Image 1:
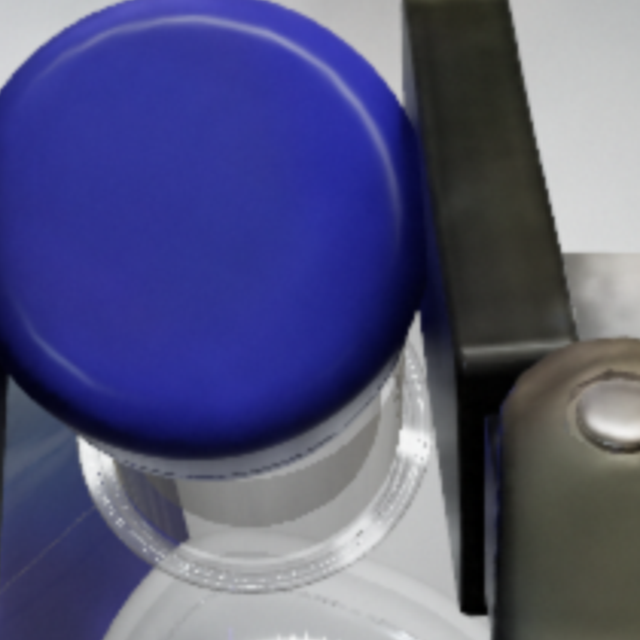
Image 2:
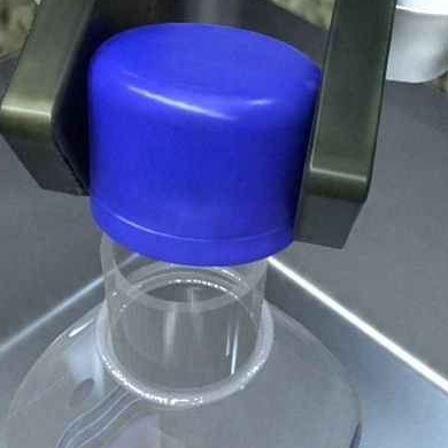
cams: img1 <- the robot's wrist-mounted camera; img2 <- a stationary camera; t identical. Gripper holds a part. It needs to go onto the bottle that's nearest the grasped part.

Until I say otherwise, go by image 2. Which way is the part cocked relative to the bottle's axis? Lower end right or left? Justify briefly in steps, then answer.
Lower end at (198, 206)
20 mm back along its center line: (211, 70)
If it were straight, that would be at (203, 88)
The difference has a component of 7.6 px right
At about 8.15 px/mm, that's 7.6 / 8.15 = 0.9 mm
Its rear end leans asin(0.9 / 20) = 3° that way, so its lower end points left
Final answer: left
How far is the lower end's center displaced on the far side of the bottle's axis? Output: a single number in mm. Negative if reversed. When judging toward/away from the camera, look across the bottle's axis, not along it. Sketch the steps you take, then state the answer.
Image 2: lower end at (198, 206), bottle at (186, 245)
Image 1: lower end at (209, 275), bottle at (241, 323)
Let g be the gap along the axis, d the offset away from image 2's camera, and s the offset to the right in image 2
s ≈ 1.7 mm
In image 2 it looks 5.5 mm out along the axis: 0.67 g + 0.75 d - 0.01 s = 5.5
In image 1 it looks 3.8 mm out along the axis: 0.4 g - 0.91 d - 0.14 s = 3.8
Solving: g = 8.8 mm, d = -0.5 mm
Final answer: -0.5
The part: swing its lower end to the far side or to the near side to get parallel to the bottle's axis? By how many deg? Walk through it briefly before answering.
If it were straight, the part would be seen about 45° from end-on
It's seen about 59° from end-on
Its rear end leans 59 - 45 = 14° to the far side, so its lower end points to the near side
Final answer: 14 degrees to the far side
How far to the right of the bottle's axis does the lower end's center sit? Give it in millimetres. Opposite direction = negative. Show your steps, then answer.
Lower end at (198, 206), bottle at (186, 245)
Gap along the axis ≈ 8.9 mm
Pushed straight on, it lands at (197, 248)
Its miss has a component of 11.3 px right
Scale that way ≈ 6.69 px/mm
Offset = 11.3 / 6.69 = 1.7 mm
Final answer: 1.7
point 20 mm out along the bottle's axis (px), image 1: (223, 205)
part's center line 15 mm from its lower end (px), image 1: (198, 233)
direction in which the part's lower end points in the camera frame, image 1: [0.00, 0.15, 0.99]
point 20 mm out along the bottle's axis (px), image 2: (188, 142)
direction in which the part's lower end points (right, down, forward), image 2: [-0.13, 0.84, 0.53]
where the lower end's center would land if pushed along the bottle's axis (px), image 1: (218, 323)
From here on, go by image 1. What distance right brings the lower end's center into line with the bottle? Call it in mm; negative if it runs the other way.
1.8
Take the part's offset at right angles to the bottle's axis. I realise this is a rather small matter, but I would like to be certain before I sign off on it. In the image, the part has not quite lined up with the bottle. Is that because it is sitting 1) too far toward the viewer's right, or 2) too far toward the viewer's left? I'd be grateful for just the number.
2
